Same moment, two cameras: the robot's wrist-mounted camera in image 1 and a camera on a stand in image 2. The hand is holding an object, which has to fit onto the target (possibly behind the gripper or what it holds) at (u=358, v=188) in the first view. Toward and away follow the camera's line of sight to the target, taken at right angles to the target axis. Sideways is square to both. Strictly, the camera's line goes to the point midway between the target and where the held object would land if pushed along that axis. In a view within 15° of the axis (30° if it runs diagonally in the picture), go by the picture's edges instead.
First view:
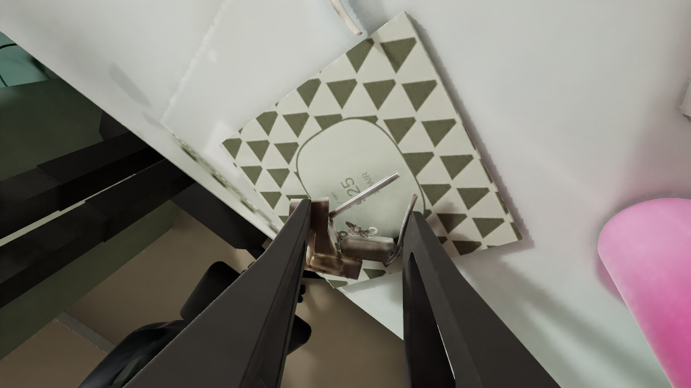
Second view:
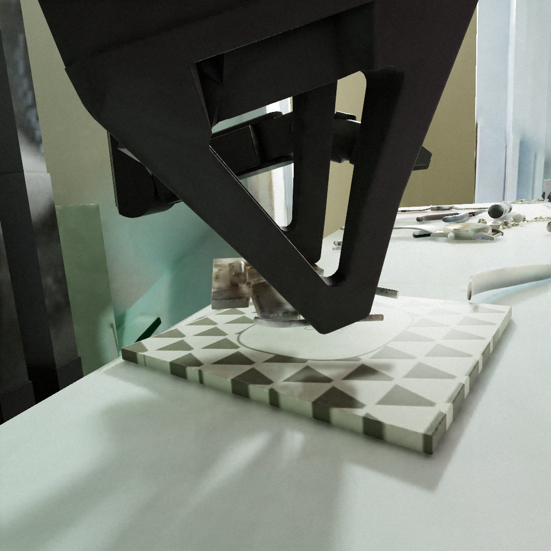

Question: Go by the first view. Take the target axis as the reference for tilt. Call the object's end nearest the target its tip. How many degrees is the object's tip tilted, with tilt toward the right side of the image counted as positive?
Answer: -13°
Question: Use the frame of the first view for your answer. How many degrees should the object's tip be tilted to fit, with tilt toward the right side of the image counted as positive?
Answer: 13°
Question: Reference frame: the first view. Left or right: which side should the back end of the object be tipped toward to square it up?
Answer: Left
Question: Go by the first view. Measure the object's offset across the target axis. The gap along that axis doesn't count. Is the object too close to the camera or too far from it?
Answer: Too far
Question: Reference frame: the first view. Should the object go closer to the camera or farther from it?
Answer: Closer
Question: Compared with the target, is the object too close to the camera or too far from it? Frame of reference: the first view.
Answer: Too far
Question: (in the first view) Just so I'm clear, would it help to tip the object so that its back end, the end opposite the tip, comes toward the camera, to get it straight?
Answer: No
